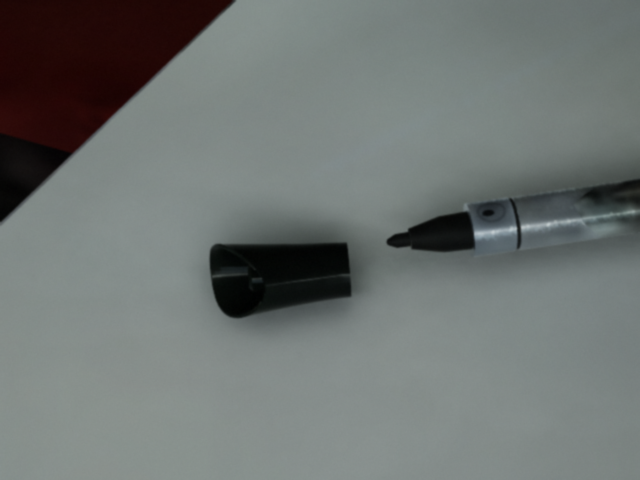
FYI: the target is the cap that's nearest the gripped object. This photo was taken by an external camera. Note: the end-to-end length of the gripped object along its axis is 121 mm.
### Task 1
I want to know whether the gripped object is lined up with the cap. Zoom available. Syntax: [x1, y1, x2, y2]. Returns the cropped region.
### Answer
[320, 180, 480, 340]
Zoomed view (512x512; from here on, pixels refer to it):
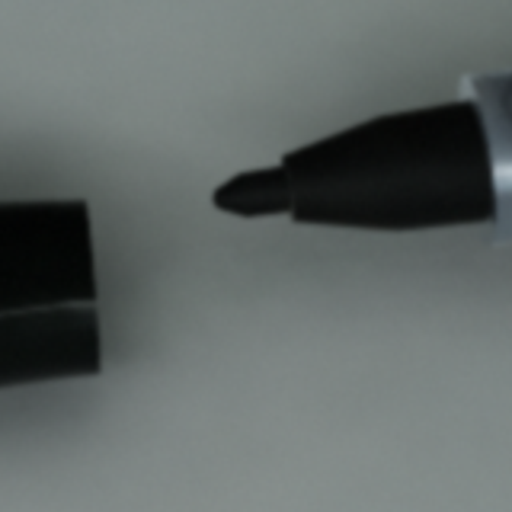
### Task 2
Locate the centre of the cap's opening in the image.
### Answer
(92, 287)
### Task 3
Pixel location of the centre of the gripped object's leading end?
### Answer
(212, 199)
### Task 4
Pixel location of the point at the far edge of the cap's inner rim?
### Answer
(90, 286)
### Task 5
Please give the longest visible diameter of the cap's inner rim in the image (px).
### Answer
154 px
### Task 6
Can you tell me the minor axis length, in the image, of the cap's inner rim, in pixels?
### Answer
4 px
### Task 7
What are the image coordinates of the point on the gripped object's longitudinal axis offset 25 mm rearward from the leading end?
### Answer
(489, 159)
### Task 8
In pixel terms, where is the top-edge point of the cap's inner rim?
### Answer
(86, 209)
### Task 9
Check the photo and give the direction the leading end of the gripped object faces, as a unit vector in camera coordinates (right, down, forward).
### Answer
[-0.99, 0.14, -0.06]
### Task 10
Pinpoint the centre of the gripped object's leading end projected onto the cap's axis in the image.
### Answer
(219, 277)
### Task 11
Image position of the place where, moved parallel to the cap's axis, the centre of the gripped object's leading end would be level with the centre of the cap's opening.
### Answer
(85, 209)
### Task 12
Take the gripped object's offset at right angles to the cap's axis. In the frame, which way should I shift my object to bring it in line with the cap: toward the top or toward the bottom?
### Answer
bottom
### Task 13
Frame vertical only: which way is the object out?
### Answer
Toward the top
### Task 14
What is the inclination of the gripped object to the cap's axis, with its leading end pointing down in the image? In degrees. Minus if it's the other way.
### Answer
4
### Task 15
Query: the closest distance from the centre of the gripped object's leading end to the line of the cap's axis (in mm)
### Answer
7.2 mm
